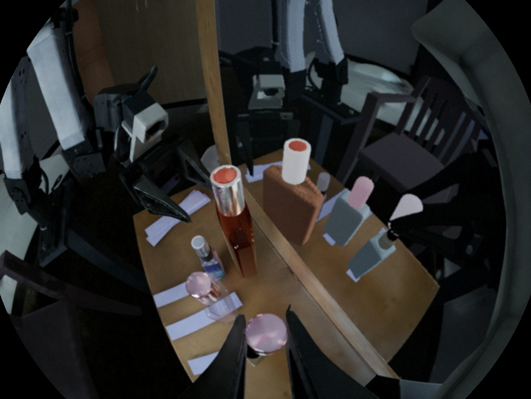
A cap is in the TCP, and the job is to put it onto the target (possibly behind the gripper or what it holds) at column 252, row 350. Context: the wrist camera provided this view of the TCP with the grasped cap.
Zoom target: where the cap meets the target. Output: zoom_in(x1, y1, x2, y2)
zoom_in(230, 290, 330, 390)
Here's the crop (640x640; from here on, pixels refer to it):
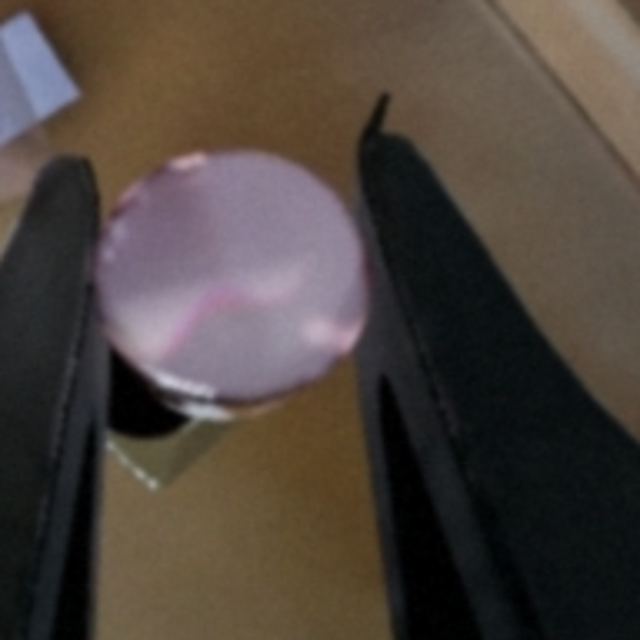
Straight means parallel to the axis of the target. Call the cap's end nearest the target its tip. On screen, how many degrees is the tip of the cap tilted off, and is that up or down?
9.0°, down
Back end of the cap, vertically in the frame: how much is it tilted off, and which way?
9.0°, up
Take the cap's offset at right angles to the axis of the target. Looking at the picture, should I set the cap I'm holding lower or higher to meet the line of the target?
lower
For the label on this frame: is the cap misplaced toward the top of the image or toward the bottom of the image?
Top
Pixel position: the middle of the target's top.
(141, 383)
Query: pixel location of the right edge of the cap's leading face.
(333, 317)
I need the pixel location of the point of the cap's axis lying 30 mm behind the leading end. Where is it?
(232, 273)
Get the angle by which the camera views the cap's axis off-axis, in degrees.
6.4°
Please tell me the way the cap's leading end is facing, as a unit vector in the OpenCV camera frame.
[-0.02, 0.74, 0.67]
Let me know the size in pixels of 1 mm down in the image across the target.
9.3
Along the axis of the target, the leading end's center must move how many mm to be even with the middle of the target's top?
Unclear when looking along the axis: probably 4 to 18 mm. A look from the side would help.
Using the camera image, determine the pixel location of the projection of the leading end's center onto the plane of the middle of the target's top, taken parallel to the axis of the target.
(223, 313)
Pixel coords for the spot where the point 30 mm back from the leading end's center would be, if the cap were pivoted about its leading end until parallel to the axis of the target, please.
(227, 339)
